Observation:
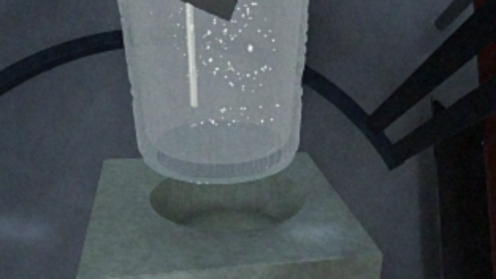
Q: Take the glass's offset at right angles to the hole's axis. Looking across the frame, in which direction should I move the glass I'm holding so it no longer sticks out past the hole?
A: To the right.
